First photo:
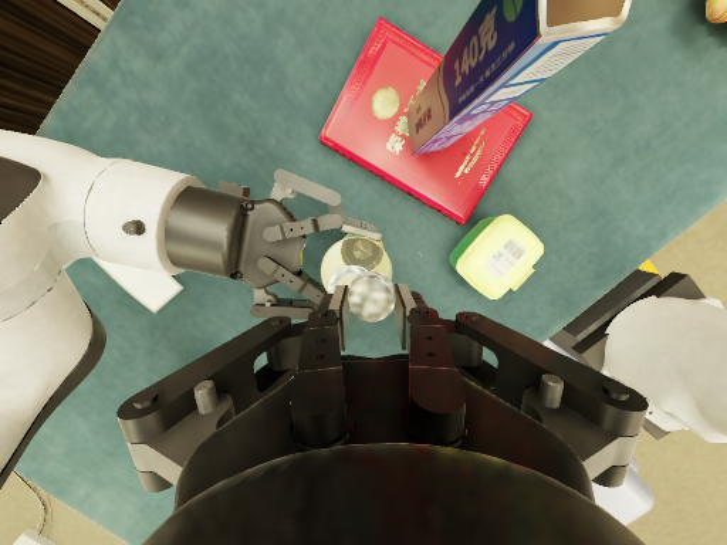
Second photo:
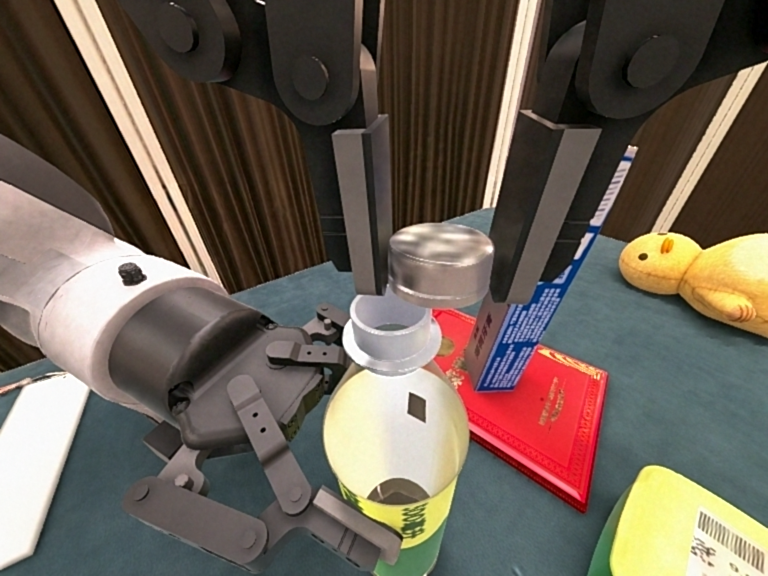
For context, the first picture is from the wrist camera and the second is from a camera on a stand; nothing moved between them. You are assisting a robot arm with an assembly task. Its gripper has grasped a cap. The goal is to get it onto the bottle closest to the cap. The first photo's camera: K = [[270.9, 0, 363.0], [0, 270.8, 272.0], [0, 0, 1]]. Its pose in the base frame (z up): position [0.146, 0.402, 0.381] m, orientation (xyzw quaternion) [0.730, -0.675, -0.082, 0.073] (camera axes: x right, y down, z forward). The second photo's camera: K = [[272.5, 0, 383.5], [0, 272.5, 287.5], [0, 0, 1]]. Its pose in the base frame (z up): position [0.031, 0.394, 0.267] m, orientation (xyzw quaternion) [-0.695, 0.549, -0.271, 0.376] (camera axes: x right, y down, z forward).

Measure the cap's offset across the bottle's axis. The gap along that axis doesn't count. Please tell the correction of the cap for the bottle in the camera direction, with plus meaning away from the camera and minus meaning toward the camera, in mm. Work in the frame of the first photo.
+3.8 mm
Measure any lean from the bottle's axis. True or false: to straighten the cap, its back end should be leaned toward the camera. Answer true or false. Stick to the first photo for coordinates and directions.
false
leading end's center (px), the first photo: (371, 293)
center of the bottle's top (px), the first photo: (350, 293)
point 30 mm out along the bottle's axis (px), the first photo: (347, 309)
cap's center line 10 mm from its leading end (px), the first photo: (371, 298)
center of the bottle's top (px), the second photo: (390, 305)
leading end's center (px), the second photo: (436, 280)
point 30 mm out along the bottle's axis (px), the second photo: (387, 208)
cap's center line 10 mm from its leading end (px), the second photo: (439, 247)
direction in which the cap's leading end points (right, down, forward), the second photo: [0.03, 0.84, 0.54]
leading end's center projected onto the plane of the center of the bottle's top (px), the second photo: (434, 304)
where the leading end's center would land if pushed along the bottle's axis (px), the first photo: (371, 289)
